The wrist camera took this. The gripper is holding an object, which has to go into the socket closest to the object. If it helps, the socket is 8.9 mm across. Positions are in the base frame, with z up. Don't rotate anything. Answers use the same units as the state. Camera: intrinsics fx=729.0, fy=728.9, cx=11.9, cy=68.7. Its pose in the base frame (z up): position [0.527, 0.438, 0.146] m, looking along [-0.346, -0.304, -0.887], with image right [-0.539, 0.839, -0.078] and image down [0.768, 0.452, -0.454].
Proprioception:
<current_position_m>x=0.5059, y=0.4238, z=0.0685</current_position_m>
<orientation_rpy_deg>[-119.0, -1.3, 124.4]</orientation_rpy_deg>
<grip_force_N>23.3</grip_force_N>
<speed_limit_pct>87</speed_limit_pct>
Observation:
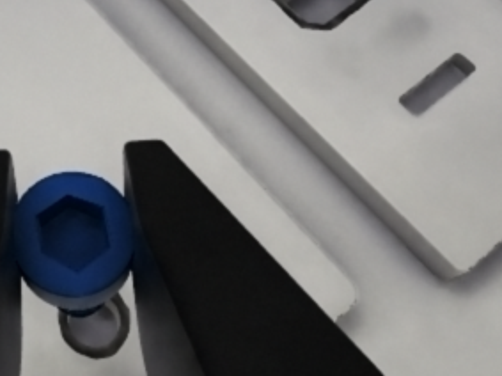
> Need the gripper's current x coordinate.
0.5059 m

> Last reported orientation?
[-119.0, -1.3, 124.4]
